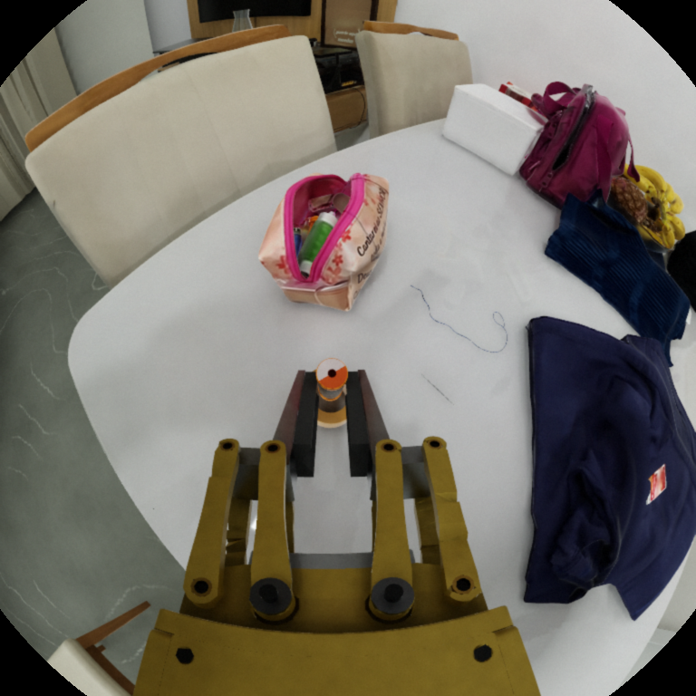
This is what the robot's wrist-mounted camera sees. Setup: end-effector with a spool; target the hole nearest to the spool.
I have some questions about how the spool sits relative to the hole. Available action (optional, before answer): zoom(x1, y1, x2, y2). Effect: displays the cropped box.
zoom(270, 350, 370, 450)
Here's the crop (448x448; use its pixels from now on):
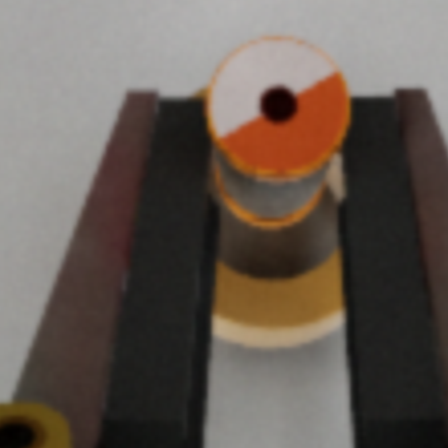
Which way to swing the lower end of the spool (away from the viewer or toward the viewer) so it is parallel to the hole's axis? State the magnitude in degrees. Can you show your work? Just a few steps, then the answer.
If it were straight, the spool would be seen about 16° from end-on
It's seen about 8° from end-on
Its tail end leans 16 - 8 = 8° toward the viewer, so its lower end points away from the viewer
=> Toward, 8°
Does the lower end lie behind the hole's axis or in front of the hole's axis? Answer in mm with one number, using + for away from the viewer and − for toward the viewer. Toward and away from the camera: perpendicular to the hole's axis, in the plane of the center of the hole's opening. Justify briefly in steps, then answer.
Lower end at (271, 174), hole at (269, 197)
Gap along the axis ≈ 4.4 mm
Pushed straight in, it lands at (270, 181)
Its miss has a component of 15.6 px away from the viewer
Scale that way ≈ 5.73 px/mm
Offset = 15.6 / 5.73 = 2.7 mm
=> +2.7
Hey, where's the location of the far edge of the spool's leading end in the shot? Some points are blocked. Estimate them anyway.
(276, 122)
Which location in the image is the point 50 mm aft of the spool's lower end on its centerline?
(277, 117)
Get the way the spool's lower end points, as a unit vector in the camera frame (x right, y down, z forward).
[-0.07, 0.28, 0.96]
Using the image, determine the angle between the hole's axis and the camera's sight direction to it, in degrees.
15°
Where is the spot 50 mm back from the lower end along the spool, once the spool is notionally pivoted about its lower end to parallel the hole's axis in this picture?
(282, 70)
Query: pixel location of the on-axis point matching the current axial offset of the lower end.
(270, 190)
